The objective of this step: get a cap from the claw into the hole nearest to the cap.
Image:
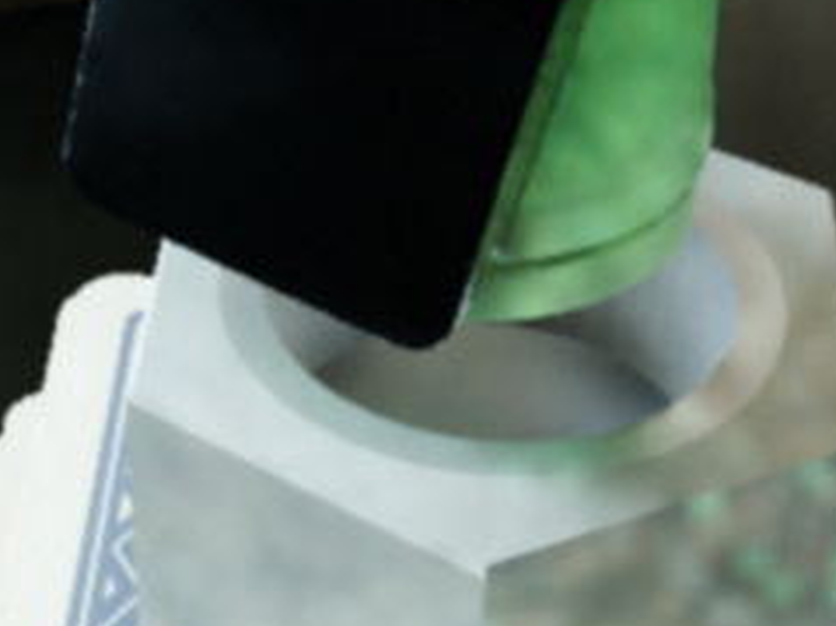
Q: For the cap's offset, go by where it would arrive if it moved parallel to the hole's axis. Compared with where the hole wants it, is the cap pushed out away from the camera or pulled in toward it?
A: Pushed out

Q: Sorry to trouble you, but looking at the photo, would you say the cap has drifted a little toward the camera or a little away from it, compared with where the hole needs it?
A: away

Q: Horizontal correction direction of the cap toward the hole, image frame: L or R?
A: R

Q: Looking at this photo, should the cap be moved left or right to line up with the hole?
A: It should be moved right.

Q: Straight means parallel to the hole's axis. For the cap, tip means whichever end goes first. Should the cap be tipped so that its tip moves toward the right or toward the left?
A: Its tip should move toward the left.

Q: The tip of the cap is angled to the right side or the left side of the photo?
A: It is angled to the right side.

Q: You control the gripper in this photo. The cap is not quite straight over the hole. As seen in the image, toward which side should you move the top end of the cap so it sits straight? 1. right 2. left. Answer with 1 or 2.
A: 1
